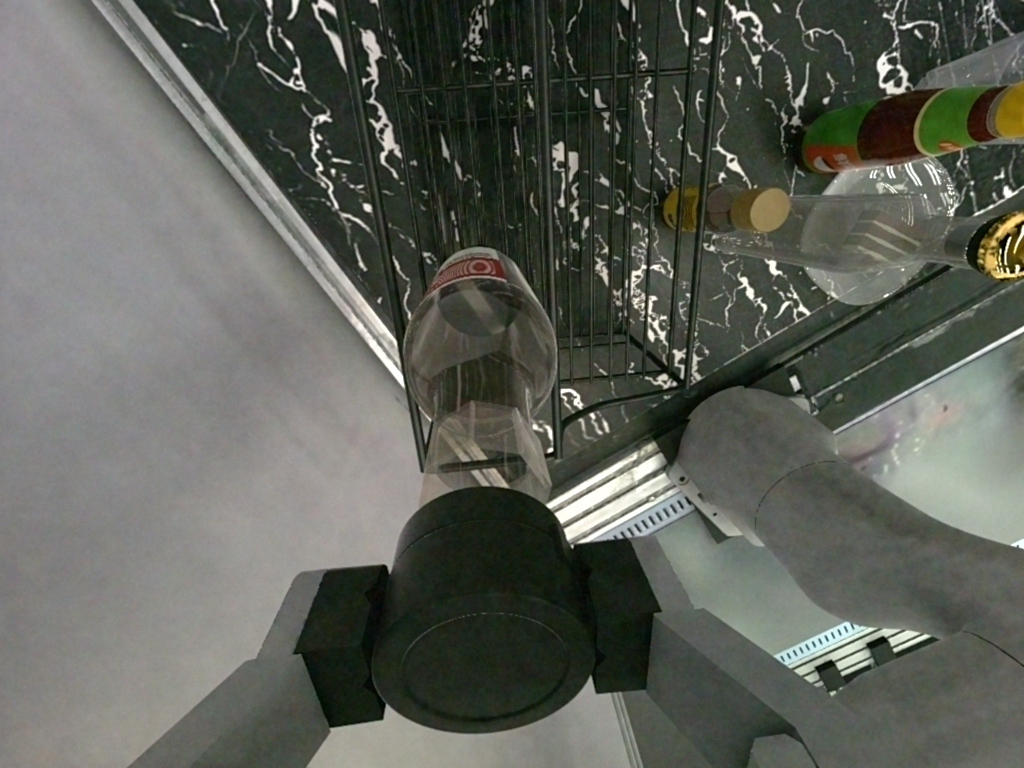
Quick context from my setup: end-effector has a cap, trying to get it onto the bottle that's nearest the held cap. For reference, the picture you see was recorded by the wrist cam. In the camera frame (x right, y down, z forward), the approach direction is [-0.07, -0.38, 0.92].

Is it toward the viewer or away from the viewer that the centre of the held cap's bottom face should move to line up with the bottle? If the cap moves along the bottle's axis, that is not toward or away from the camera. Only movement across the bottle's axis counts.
toward
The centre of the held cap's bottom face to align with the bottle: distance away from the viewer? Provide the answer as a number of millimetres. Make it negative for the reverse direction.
-4.5
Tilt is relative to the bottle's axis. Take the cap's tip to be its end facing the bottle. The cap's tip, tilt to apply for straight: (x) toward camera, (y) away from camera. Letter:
y
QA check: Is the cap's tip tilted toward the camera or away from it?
The tip is tilted 2.5° toward the camera.
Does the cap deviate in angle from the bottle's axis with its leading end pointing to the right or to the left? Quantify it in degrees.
left, 0.4°
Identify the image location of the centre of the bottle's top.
(484, 499)
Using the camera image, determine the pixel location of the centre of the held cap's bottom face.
(482, 552)
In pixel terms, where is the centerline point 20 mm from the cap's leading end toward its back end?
(485, 652)
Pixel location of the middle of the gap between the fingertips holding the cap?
(483, 572)
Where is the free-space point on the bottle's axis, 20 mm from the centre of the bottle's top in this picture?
(486, 571)
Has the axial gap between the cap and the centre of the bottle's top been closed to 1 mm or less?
no
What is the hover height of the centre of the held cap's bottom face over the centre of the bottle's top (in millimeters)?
10.8 mm
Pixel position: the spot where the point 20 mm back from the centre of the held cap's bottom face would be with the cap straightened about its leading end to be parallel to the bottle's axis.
(484, 648)
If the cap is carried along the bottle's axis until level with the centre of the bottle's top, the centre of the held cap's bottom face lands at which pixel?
(482, 516)
